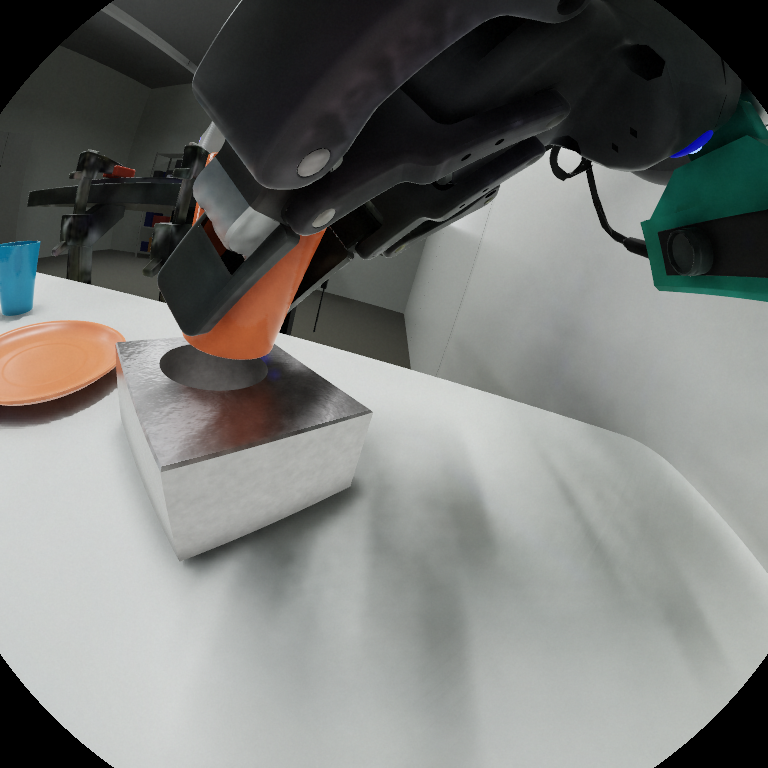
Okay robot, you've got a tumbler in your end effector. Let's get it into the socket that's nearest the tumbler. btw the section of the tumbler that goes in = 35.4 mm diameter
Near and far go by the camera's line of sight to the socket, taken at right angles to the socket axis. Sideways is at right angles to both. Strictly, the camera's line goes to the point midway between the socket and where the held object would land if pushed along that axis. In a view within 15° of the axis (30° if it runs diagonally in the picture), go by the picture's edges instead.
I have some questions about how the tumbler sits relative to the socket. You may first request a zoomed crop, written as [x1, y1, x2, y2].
[130, 240, 370, 480]
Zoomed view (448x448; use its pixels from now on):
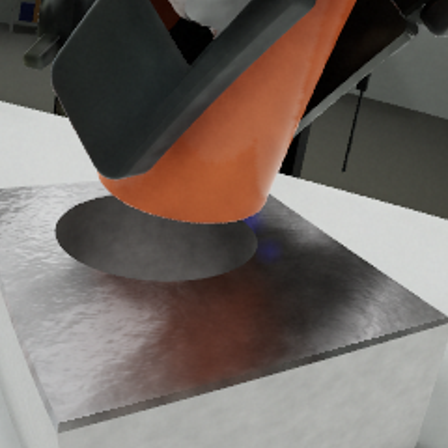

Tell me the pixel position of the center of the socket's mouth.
x=156, y=230

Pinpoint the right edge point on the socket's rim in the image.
x=256, y=239

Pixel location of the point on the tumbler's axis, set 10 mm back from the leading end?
x=193, y=128

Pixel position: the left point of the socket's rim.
x=56, y=222

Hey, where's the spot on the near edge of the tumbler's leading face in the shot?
x=178, y=223

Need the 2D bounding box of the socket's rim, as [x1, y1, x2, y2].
[54, 193, 257, 281]

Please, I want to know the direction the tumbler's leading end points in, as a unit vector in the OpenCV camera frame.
[-0.37, 0.85, 0.37]

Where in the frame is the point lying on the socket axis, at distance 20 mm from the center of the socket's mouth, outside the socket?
x=169, y=119

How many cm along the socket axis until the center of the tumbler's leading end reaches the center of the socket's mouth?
0.90 cm

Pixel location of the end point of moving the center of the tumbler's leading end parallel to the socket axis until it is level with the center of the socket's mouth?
x=176, y=231

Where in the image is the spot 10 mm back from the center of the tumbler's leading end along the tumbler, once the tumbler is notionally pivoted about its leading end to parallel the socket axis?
x=189, y=126

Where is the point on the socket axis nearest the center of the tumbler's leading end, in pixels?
x=161, y=181

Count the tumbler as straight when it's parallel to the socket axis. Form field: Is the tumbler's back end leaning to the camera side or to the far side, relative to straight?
The back end leans 4° to the camera side.

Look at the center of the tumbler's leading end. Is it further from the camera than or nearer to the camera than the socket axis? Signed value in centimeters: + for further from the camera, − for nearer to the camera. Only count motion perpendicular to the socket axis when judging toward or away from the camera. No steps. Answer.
0.02

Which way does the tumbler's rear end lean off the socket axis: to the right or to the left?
Right

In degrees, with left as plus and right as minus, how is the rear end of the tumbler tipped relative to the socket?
-5°

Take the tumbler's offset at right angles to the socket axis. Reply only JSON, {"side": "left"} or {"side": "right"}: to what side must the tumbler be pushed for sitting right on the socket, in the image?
{"side": "left"}

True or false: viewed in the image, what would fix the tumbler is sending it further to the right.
False
